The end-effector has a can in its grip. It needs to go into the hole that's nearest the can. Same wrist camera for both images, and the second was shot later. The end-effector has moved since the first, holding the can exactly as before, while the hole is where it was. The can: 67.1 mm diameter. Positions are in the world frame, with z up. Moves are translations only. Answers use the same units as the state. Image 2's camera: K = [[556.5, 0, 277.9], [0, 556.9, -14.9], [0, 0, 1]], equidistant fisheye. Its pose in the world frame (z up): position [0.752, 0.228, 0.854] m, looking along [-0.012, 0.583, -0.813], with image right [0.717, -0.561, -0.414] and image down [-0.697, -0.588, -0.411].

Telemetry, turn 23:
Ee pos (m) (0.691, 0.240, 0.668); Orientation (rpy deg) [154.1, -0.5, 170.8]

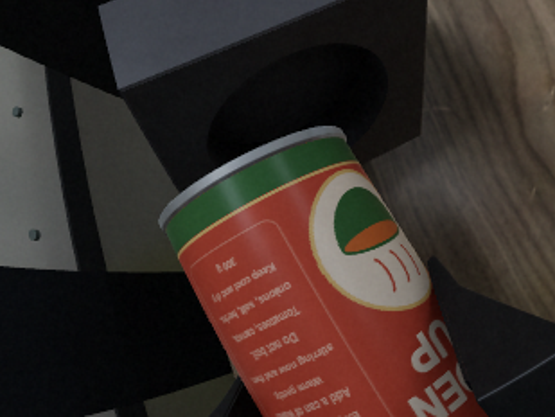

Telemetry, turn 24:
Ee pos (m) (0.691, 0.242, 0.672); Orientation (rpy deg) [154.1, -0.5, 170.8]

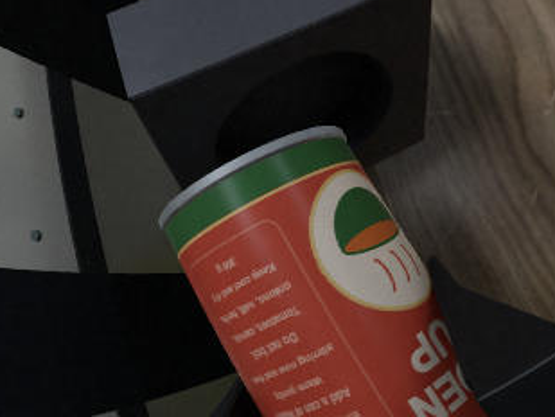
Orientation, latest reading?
[154.1, -0.5, 170.8]
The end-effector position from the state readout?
(0.691, 0.242, 0.672)
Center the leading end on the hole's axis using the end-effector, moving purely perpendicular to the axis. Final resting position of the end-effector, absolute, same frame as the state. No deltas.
(0.713, 0.237, 0.661)
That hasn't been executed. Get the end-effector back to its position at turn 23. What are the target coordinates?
(0.691, 0.240, 0.668)
